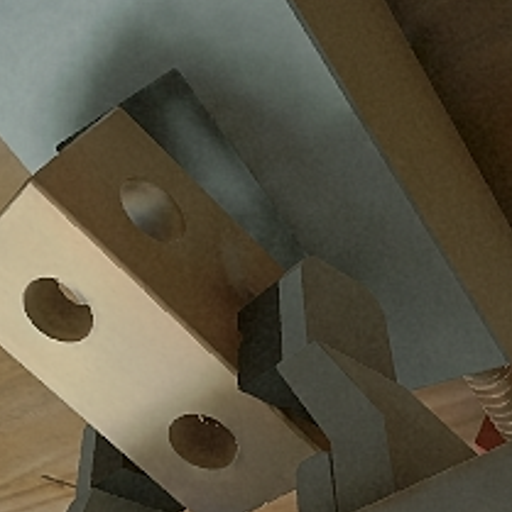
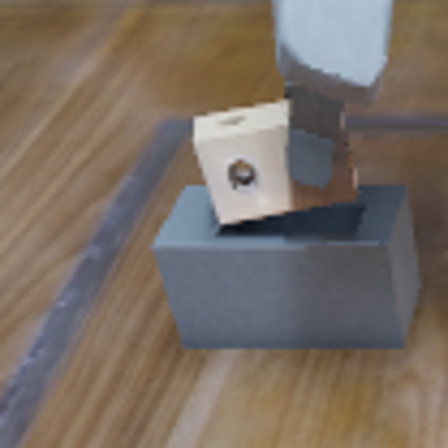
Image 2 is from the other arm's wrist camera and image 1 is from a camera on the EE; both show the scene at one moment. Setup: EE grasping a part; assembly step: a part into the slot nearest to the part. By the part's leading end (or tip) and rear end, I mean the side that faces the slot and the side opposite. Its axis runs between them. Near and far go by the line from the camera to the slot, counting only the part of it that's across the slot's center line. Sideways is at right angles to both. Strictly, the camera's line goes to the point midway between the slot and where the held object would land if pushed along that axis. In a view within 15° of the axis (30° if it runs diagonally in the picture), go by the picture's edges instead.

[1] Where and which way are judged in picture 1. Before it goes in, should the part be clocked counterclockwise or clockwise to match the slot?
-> clockwise

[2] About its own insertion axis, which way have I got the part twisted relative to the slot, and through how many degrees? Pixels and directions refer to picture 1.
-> Counterclockwise, through 13 degrees.

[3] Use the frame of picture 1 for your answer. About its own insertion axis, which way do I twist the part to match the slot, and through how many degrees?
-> Clockwise, through 13 degrees.

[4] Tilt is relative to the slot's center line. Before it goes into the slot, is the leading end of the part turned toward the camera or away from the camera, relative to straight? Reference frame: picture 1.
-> away

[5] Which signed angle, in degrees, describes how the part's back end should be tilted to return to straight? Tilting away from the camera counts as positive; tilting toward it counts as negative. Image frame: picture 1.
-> +4°

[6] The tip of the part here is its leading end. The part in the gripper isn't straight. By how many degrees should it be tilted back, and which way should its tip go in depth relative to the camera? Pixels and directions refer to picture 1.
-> 4°, tip toward the camera

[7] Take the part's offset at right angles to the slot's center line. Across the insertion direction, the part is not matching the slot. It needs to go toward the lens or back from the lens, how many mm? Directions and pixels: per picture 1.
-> Toward the lens, 2.2 mm.

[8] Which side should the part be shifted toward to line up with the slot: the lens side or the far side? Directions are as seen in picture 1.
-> the lens side

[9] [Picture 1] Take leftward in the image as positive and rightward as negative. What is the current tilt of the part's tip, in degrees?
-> -3°
